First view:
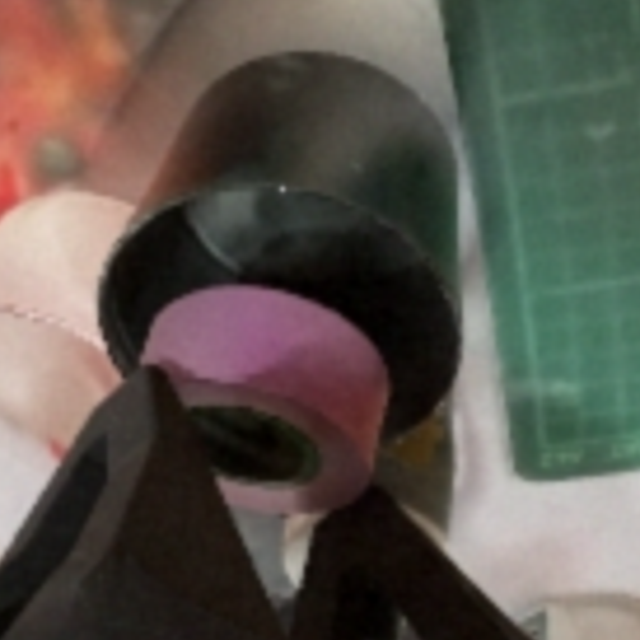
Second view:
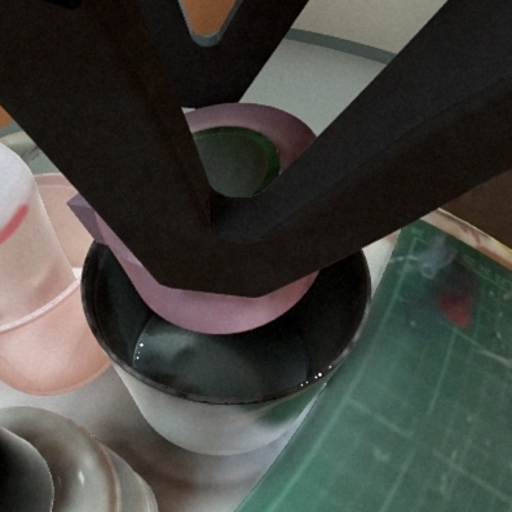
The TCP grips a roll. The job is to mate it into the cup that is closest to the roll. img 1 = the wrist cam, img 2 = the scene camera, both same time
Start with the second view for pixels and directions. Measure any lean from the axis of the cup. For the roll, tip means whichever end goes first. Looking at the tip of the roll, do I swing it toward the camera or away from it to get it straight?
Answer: Toward
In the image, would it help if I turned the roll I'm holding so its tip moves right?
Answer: No
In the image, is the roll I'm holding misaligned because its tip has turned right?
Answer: Yes
